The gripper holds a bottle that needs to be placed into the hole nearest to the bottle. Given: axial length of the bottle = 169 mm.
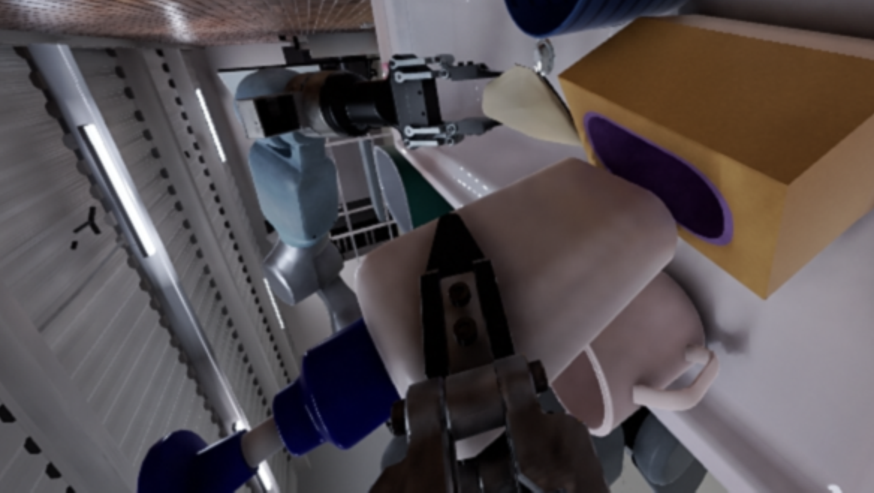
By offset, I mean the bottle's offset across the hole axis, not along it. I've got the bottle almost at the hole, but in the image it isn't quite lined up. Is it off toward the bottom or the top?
bottom
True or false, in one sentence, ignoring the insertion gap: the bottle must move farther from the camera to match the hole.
False, it must not move farther from the camera.
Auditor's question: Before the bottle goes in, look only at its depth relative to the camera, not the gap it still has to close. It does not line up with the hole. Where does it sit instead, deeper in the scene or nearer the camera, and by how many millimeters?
Deeper in the scene, 16.0 mm
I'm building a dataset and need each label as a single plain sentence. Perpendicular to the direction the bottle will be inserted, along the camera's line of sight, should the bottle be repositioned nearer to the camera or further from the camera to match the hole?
It should be repositioned nearer to the camera.
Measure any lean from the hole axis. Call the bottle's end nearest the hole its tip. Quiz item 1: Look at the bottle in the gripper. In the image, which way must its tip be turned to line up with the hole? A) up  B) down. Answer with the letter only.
A
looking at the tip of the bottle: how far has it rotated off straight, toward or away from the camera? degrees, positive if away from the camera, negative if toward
+24.1°
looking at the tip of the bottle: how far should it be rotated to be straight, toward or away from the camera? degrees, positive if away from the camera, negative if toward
-24.1°
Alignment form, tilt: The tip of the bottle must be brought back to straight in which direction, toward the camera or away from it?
The tip must be brought back 24.1° toward the camera.
